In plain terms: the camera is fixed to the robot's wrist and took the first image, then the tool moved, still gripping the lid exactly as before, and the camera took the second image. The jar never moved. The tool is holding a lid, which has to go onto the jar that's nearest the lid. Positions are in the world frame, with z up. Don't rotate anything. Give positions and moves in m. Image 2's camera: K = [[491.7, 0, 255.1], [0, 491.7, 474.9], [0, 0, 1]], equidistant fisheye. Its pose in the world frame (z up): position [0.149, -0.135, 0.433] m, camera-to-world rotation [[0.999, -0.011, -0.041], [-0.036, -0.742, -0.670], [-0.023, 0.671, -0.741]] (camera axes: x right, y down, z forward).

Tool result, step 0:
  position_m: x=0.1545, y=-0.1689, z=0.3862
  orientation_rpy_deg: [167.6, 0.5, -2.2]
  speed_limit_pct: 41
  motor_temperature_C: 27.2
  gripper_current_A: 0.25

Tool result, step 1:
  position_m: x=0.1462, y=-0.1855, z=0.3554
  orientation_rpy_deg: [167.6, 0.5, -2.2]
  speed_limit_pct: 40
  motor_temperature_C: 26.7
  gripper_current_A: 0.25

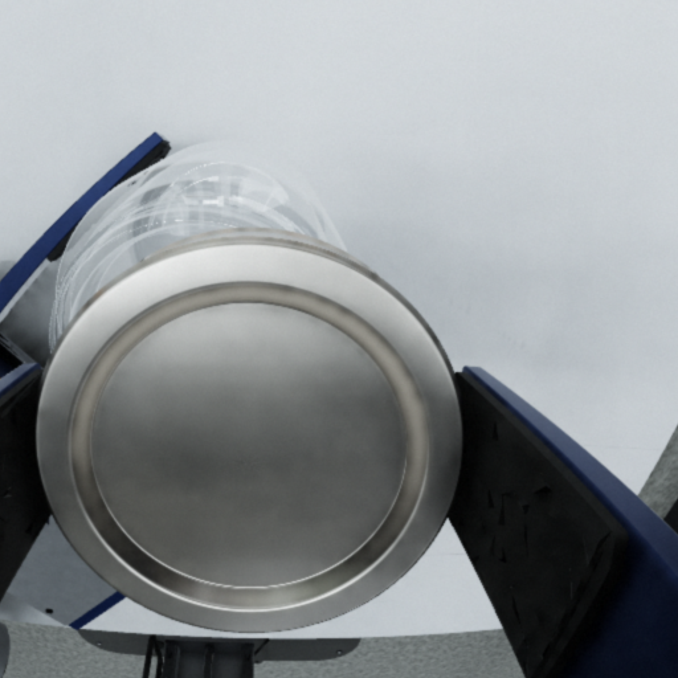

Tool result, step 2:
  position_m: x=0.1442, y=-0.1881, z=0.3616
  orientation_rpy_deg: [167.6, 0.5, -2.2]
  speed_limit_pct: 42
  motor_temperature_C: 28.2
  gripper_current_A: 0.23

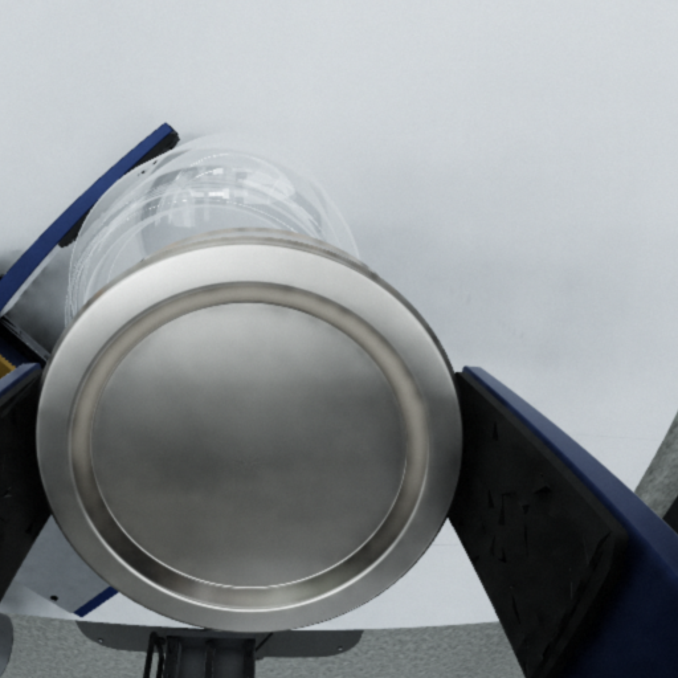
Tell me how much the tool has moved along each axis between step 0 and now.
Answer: x=-0.0103, y=-0.0192, z=-0.0246
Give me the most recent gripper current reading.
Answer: 0.23 A
